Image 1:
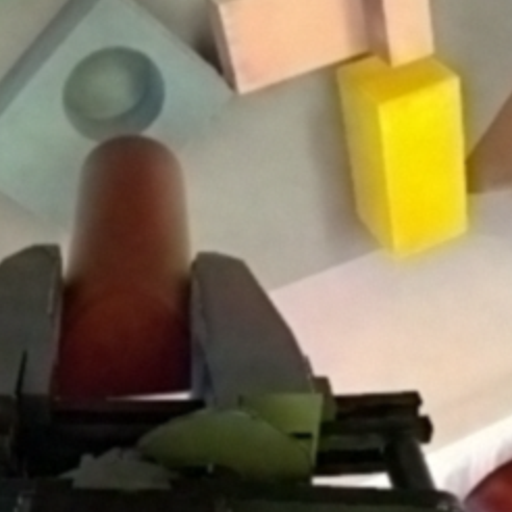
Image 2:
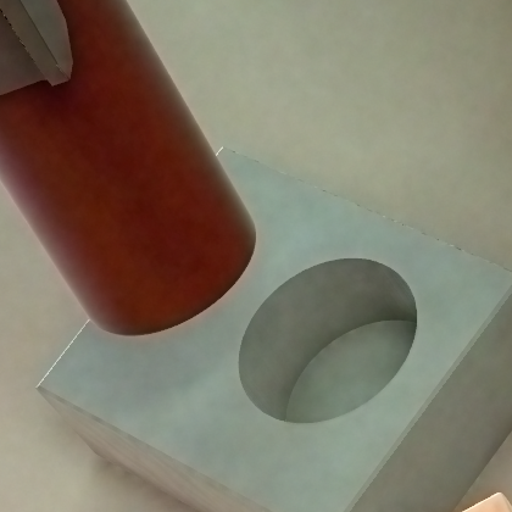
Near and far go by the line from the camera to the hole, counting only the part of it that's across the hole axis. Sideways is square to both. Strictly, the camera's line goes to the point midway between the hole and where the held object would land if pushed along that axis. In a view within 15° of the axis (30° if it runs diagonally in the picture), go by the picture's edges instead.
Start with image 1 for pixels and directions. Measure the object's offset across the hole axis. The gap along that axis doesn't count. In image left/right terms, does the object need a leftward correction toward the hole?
No

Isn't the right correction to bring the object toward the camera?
Yes

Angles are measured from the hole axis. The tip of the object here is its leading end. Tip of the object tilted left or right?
Right

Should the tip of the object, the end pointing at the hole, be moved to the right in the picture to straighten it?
No
